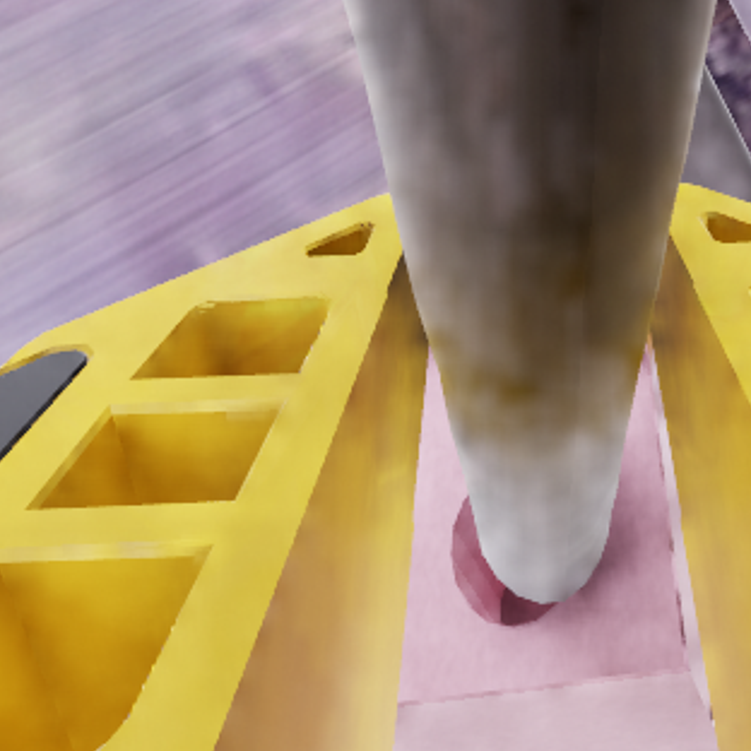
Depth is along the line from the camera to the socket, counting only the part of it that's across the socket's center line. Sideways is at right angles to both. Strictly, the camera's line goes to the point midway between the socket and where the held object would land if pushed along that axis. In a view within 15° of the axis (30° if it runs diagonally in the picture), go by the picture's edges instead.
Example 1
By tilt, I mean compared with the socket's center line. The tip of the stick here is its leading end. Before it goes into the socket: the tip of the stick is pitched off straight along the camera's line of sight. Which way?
Away from the lens
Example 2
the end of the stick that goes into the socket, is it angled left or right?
left
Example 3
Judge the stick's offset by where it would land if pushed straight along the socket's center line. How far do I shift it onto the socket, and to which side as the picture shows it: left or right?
5.2 mm to the left
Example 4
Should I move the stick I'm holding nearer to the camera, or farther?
I should move it farther.
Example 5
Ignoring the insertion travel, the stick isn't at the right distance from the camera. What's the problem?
It's too close to the camera.
